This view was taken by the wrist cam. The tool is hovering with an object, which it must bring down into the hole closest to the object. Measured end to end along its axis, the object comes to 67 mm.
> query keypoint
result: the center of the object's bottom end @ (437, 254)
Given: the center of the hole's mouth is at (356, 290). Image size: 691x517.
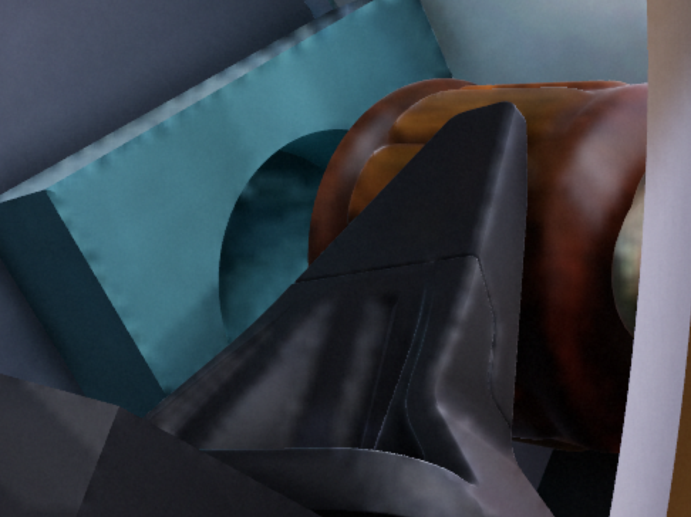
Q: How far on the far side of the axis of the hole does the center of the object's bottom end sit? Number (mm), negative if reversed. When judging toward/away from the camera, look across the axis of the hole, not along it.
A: -0.5
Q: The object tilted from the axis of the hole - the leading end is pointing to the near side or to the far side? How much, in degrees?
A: 1 degree to the far side
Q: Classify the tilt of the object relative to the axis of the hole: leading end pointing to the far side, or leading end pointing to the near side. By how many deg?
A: 1 degree to the far side
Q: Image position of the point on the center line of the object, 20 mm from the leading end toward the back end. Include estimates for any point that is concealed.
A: (528, 260)
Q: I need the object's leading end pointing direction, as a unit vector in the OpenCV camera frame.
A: [-0.71, -0.04, 0.70]
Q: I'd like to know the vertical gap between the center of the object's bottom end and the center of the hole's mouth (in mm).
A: 22.1
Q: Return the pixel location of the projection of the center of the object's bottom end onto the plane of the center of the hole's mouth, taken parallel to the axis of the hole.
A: (352, 264)
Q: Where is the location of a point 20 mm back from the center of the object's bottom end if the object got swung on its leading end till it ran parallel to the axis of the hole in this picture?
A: (528, 243)
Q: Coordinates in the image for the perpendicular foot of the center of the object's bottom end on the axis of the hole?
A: (442, 282)
